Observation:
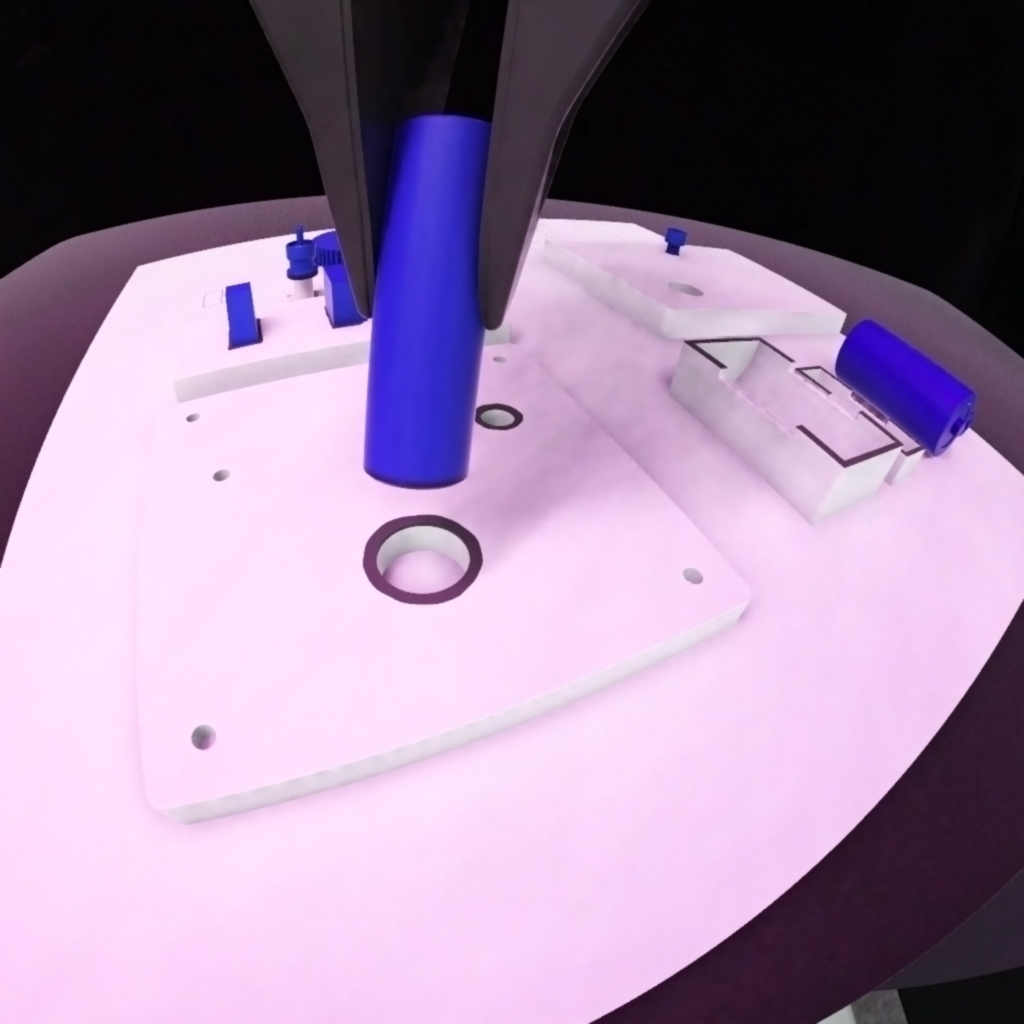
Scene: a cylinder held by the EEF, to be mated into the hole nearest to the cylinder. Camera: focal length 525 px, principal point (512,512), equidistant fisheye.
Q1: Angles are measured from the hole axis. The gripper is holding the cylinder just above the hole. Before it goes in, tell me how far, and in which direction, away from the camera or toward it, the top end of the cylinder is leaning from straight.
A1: 20 degrees, away from the camera
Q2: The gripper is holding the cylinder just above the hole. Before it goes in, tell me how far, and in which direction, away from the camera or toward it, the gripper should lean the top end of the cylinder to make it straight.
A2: 20 degrees, toward the camera
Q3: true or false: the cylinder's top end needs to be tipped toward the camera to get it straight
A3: true
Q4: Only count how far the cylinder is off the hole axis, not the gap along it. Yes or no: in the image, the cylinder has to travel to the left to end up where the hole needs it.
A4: No
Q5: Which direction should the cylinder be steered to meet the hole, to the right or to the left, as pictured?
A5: It should be steered to the right.
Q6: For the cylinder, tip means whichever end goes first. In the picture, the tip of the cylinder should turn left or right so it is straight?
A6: right
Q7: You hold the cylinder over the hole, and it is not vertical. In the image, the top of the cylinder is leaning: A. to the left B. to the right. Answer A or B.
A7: B
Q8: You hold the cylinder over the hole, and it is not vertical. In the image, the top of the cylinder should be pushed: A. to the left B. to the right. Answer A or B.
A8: A
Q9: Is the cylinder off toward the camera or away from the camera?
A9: toward the camera
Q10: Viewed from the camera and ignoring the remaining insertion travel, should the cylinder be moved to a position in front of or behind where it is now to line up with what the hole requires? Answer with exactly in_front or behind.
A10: behind
